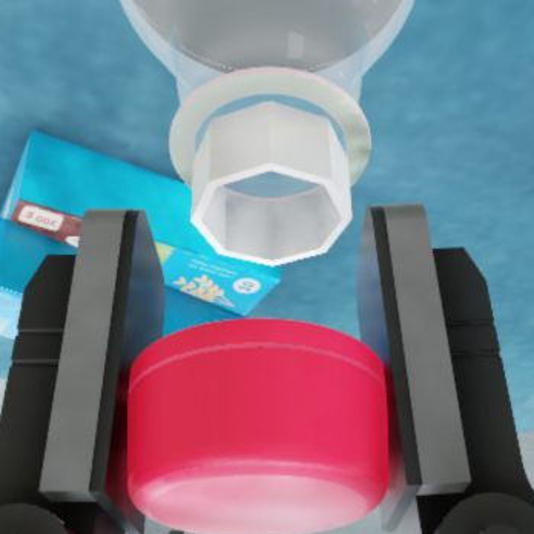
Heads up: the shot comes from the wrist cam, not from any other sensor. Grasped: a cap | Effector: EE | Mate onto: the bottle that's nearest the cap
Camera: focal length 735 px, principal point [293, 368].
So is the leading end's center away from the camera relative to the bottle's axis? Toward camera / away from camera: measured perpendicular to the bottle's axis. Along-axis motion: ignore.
No
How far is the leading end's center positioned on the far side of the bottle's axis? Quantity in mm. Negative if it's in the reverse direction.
-11.8
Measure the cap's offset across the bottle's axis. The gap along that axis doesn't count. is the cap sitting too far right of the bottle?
no
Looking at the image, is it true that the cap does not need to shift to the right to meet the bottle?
No
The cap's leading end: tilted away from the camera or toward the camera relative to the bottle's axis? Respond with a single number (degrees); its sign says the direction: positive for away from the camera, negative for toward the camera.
0.3
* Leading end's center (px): [258, 381]
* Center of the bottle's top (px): [271, 219]
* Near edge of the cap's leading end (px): [256, 316]
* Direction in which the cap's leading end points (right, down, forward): [-0.03, -0.89, 0.45]
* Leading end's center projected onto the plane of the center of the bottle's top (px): [257, 167]
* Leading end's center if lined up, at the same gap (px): [274, 418]
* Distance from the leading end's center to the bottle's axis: 12.0 mm
